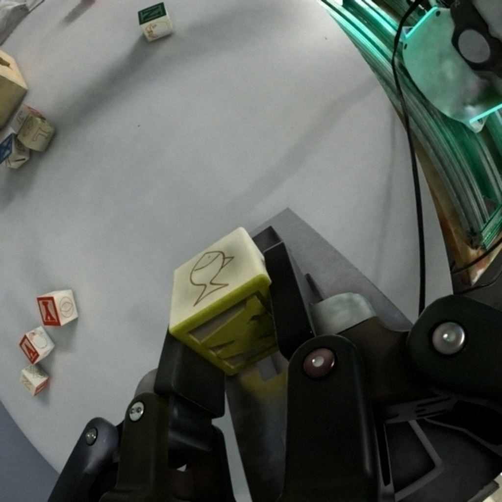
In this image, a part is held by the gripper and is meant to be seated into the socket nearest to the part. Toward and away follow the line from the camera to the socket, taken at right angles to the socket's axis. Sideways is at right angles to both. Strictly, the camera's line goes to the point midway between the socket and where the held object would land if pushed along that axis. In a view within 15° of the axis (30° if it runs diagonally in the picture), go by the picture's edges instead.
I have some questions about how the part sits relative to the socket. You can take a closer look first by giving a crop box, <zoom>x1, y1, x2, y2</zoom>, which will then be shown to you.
<zoom>140, 190, 390, 440</zoom>
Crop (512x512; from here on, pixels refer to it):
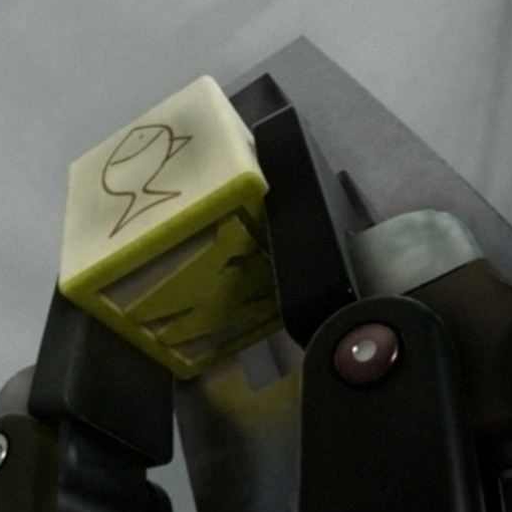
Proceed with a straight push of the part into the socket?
Not yet. Shift the part 9 mm to the right and 7 mm nearer to the camera. Then slide it straight in.
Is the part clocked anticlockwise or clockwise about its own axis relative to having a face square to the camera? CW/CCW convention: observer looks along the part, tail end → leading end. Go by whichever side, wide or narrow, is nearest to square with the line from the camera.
Clockwise
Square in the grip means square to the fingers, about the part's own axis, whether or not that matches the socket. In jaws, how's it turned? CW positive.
-8°
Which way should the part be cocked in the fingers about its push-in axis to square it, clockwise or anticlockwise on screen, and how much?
clockwise, 8°
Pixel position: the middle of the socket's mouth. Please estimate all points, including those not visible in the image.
x=304, y=271
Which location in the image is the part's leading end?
x=240, y=277
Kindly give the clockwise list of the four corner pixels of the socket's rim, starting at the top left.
x=207, y=256, x=344, y=168, x=432, y=285, x=251, y=393
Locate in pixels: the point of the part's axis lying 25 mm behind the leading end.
x=159, y=186
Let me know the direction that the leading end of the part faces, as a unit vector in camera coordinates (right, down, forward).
[0.50, 0.71, 0.50]
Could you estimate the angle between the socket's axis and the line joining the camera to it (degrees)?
41 degrees
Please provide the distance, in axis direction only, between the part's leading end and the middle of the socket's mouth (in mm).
2 mm
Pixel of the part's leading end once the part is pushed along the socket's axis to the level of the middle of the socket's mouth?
x=246, y=283
